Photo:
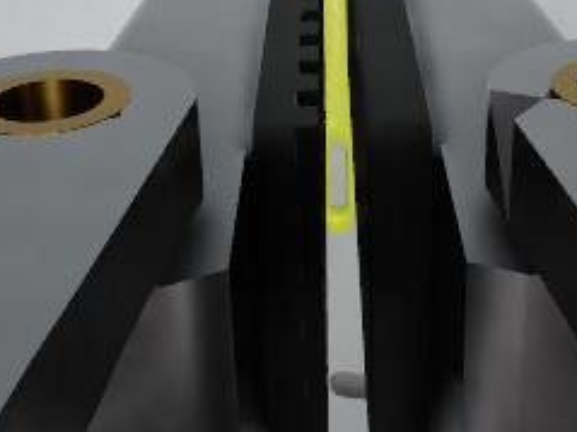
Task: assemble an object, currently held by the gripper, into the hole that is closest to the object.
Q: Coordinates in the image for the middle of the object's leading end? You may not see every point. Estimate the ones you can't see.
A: (338, 232)
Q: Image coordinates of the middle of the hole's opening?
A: (354, 385)
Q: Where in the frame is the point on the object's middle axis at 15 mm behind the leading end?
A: (336, 113)
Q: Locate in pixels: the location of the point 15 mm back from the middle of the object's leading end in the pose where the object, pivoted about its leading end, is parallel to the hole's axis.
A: (364, 115)
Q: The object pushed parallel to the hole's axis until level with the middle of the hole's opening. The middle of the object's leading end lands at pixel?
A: (310, 362)
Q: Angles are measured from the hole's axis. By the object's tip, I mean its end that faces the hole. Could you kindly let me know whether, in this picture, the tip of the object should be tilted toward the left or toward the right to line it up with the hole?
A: The tip should be tilted toward the left.
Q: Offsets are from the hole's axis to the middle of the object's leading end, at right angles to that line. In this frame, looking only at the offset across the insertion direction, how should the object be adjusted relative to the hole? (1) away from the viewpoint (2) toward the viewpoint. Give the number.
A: 2
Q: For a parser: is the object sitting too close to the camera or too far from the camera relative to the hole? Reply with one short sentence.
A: It is too far from the camera.
